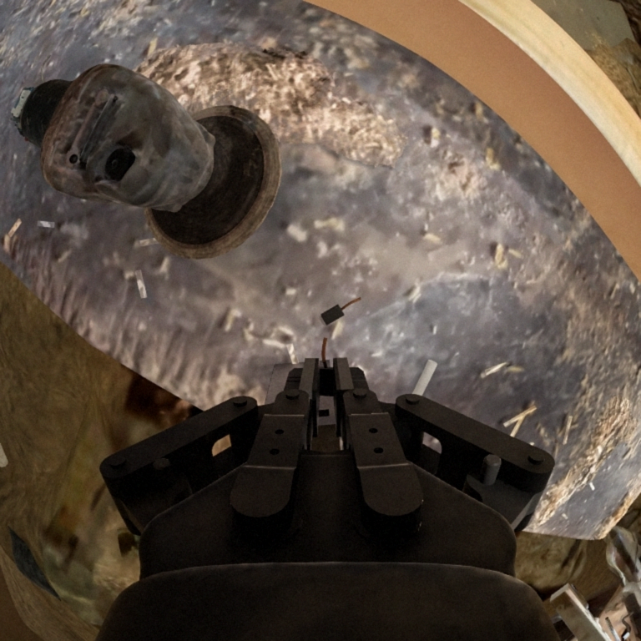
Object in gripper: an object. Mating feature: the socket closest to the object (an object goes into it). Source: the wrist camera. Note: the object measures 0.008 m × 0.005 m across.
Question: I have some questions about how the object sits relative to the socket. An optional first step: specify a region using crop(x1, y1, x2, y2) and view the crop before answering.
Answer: crop(290, 330, 410, 450)
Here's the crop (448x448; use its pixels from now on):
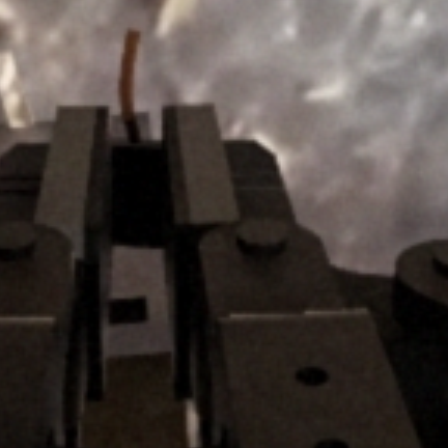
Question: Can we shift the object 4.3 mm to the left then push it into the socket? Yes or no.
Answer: No. Swing the object's back end 4° to the left and 10° toward the viewer, pivoting on its leading end. Turn it 14° anticlockwise, as seen from its back end. Then make that move, and slide it straight in.
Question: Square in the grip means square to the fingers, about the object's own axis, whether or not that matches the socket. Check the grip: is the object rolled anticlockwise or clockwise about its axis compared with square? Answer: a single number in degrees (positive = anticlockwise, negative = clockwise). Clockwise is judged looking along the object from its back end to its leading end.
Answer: -12
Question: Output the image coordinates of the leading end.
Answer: [137, 242]
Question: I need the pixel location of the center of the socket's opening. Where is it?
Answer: [112, 312]
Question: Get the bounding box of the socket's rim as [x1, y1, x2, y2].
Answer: [76, 296, 148, 328]
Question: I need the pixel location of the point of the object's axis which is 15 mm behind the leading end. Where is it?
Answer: [135, 134]
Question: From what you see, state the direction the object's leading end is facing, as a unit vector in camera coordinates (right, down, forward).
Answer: [0.02, 1.00, 0.09]
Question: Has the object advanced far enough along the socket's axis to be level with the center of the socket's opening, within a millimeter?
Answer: no
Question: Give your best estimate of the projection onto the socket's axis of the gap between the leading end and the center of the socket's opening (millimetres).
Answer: 10.8
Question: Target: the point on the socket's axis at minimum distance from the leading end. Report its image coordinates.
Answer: [105, 245]
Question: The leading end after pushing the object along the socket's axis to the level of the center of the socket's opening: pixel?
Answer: [142, 309]
